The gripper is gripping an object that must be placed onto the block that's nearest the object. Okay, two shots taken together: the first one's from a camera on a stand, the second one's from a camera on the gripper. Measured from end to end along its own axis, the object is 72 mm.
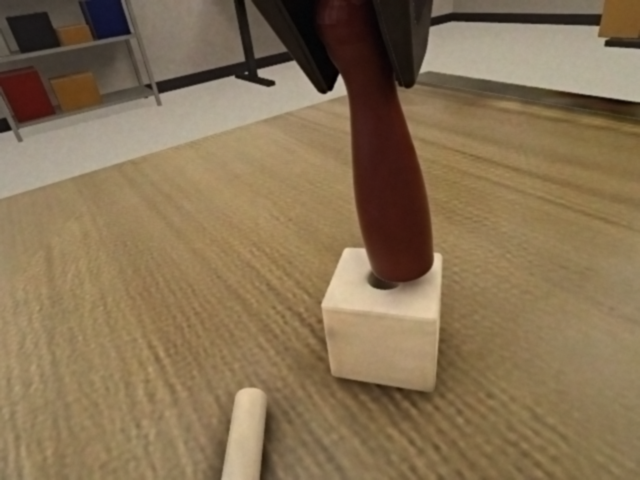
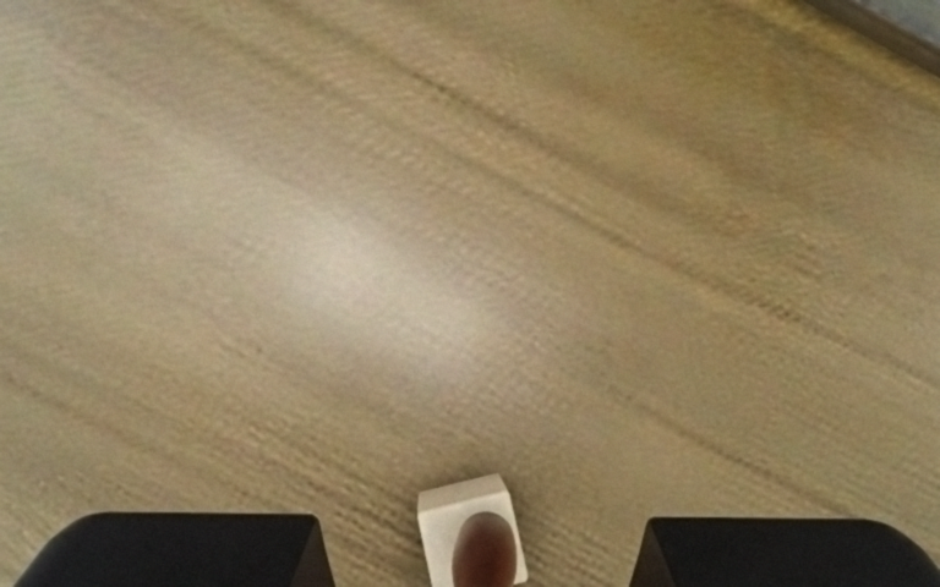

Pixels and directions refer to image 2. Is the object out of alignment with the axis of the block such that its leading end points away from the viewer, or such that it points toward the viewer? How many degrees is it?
toward, 2 degrees
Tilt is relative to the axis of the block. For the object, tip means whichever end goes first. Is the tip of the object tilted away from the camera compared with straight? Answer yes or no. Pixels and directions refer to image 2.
no
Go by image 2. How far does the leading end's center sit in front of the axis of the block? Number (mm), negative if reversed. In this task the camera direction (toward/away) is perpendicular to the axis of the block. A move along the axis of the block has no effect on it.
2.5
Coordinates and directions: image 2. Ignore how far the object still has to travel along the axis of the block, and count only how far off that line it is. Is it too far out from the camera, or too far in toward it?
Too far in toward the camera, 2.5 mm.
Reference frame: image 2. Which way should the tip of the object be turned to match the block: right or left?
Left
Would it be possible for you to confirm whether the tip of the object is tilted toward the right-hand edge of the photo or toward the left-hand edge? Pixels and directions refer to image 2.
It is tilted toward the right-hand edge.
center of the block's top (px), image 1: (384, 277)
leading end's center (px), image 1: (402, 264)
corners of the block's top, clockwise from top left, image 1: (344, 245), (443, 251), (436, 318), (319, 306)
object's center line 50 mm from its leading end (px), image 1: (374, 82)
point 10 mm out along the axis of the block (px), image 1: (383, 247)
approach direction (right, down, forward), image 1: [0.11, 0.84, 0.53]
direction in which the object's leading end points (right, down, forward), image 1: [0.22, 0.82, 0.53]
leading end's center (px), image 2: (486, 538)
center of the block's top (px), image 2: (473, 547)
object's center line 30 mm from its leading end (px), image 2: (486, 579)
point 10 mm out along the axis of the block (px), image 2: (475, 558)
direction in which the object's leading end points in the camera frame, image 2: [0.03, 0.01, 1.00]
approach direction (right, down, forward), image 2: [-0.07, 0.07, 1.00]
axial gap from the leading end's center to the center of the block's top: 3.0 mm
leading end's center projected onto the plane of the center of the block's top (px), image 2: (485, 535)
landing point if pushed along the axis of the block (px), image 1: (402, 272)
